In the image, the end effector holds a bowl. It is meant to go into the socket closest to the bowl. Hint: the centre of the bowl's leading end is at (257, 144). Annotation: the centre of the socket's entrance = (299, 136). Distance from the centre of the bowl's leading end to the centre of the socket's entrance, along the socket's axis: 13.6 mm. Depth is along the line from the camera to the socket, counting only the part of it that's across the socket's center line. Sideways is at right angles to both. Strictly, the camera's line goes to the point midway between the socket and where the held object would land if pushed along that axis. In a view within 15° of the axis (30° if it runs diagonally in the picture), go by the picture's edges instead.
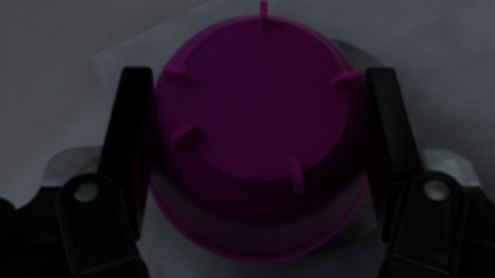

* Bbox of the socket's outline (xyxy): [189, 35, 416, 254]
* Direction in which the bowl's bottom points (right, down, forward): [-0.03, 0.54, 0.84]
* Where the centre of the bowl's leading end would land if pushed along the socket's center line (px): (266, 161)
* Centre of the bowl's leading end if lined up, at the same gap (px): (293, 118)
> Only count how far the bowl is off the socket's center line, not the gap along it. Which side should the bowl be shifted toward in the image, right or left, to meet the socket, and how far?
Right, 11.3 mm
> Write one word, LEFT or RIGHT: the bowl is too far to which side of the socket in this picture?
LEFT
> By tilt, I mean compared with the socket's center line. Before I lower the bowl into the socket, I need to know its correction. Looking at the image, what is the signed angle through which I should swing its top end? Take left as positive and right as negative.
12°
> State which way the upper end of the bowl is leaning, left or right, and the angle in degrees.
Right, 12 degrees
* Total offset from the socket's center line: 11.6 mm
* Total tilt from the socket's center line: 12°
